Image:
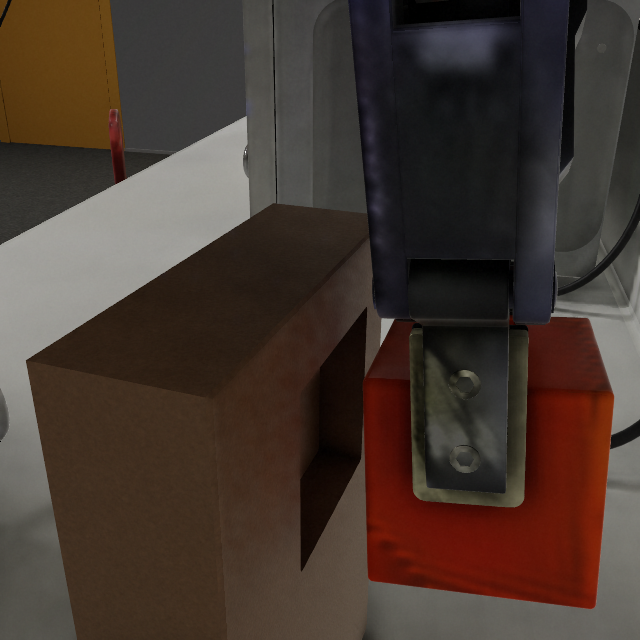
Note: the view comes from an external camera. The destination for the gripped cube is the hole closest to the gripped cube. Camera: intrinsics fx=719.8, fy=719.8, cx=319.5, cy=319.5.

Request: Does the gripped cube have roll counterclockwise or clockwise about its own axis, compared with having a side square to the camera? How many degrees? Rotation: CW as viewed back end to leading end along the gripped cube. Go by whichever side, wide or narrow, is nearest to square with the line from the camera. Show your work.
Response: Across its leading end, its midline runs from (381, 340) to (384, 522)
Square to the camera, that would run from (389, 335) to (376, 538)
So it's rolled about 27° counterclockwise
Answer: 27 degrees counterclockwise
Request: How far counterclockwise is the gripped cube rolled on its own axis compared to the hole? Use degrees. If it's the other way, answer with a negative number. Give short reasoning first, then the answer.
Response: Across its leading end, its midline runs from (381, 340) to (384, 522)
Matched to the hole, that would run from (379, 344) to (386, 516)
So it's rolled about 6° clockwise
Answer: -6
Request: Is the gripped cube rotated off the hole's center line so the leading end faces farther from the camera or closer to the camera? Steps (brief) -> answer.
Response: If it were straight, the gripped cube would be seen about 79° from end-on
It's seen about 81° from end-on
Its back end leans 81 - 79 = 2° farther from the camera, so its leading end points closer to the camera
Answer: Closer
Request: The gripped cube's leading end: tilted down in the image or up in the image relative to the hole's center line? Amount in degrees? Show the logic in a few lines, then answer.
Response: Leading end at (383, 435)
30 mm back along its center line: (507, 444)
If it were straight, that would be at (506, 460)
The difference has a component of 16.1 px up in the image
At about 4.26 px/mm, that's 16.1 / 4.26 = 3.8 mm
Its back end leans asin(3.8 / 30) = 7° that way, so its leading end points down in the image
Answer: 7 degrees down
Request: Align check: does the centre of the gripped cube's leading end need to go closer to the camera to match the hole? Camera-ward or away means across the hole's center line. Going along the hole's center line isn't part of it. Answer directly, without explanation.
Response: No
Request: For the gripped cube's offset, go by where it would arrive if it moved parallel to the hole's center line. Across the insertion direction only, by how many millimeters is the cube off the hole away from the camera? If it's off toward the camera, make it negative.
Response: -12.5 mm
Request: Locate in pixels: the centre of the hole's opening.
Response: (335, 431)
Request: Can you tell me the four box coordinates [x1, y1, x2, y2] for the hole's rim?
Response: [300, 305, 367, 574]
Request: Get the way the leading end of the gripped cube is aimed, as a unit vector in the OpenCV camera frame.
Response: [-0.97, -0.04, 0.25]
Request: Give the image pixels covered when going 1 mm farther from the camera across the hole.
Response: 1.0
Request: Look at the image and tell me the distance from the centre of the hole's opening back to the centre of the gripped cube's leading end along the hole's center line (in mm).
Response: 15.4
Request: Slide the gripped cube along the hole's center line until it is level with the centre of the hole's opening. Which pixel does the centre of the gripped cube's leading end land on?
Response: (324, 423)
